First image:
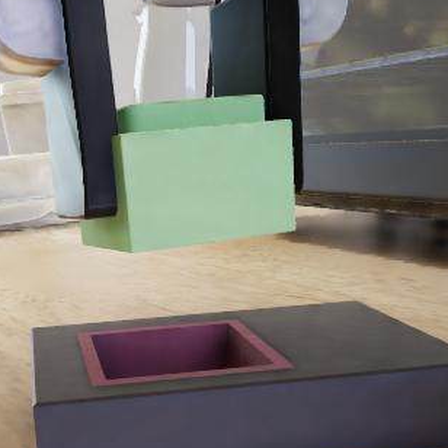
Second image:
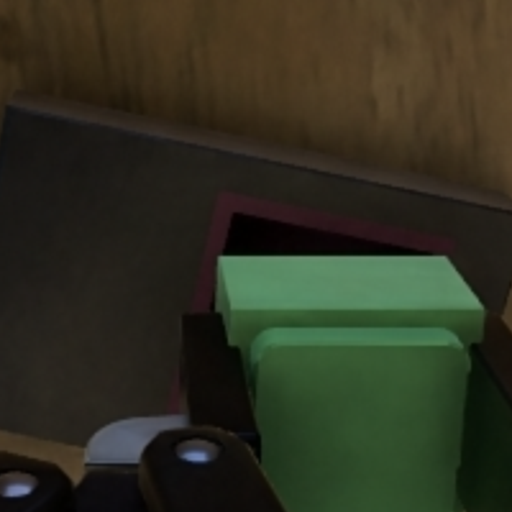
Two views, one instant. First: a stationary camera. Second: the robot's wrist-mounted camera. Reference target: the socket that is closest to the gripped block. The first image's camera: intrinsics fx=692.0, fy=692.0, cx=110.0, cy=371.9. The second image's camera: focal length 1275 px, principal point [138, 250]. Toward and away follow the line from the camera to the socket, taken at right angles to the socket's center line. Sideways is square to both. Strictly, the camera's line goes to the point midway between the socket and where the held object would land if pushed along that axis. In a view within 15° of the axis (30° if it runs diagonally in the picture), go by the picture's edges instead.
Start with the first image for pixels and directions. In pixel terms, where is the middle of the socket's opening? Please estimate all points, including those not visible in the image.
[174, 348]
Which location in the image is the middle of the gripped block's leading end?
[181, 238]
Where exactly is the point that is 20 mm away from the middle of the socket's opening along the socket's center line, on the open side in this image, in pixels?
[171, 252]
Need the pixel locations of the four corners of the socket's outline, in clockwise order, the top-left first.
[90, 335], [228, 323], [275, 364], [105, 380]
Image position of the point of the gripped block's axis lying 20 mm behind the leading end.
[172, 130]
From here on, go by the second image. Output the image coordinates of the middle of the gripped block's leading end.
[325, 359]
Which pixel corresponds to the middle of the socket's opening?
[308, 328]
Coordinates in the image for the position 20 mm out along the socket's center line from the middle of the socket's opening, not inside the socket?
[326, 373]
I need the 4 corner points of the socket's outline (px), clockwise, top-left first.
[232, 211], [434, 253], [380, 439], [187, 400]
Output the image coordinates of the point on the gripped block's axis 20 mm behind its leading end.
[351, 425]
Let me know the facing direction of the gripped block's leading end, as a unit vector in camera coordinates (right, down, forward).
[-0.03, -0.33, 0.94]
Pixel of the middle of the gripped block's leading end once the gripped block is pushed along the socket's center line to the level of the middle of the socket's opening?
[304, 309]
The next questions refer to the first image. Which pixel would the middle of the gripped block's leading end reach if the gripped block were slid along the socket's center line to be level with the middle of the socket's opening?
[183, 351]
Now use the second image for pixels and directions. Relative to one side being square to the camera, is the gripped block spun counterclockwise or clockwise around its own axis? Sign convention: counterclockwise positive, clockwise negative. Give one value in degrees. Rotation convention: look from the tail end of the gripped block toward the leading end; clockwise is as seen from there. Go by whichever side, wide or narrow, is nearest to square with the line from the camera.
-23
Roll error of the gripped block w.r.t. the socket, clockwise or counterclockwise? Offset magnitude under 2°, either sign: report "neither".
Counterclockwise
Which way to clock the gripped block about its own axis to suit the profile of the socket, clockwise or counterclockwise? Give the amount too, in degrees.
Clockwise, 11°
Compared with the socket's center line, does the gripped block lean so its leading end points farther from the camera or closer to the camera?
Closer
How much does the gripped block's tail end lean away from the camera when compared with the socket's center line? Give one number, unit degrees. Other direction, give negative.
+4
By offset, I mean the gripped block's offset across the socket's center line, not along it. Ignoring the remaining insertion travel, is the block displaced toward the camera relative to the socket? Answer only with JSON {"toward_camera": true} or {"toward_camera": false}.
{"toward_camera": true}
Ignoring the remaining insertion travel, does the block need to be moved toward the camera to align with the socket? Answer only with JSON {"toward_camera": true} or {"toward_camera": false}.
{"toward_camera": false}
